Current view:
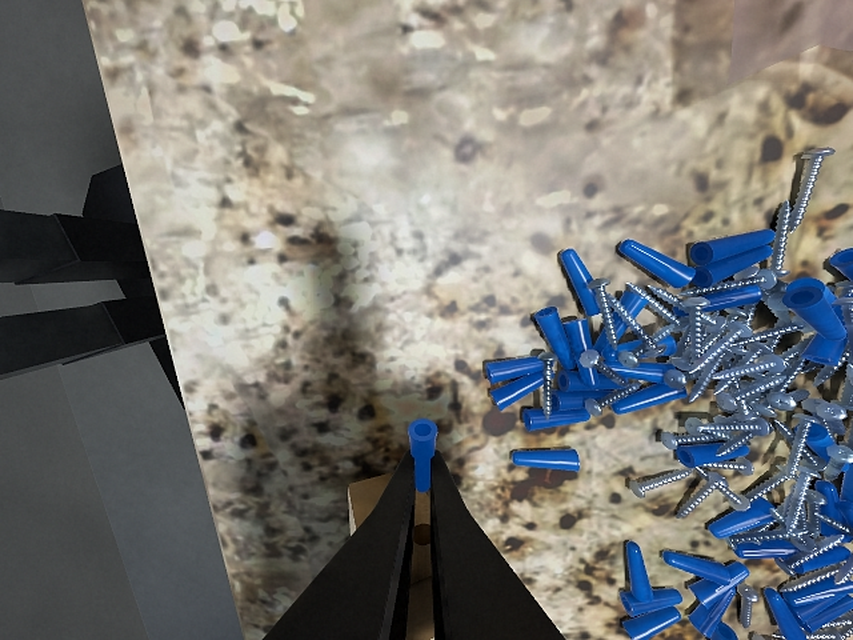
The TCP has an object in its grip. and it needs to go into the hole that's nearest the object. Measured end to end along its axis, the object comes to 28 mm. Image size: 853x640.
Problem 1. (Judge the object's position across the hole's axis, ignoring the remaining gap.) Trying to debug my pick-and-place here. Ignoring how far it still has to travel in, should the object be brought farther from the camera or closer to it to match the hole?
Closer

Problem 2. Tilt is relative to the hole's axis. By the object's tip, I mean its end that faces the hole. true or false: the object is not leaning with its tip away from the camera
false

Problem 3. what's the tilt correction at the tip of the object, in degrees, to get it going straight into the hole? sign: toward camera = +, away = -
+14.3°

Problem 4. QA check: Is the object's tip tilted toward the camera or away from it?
The tip is tilted 14.3° away from the camera.
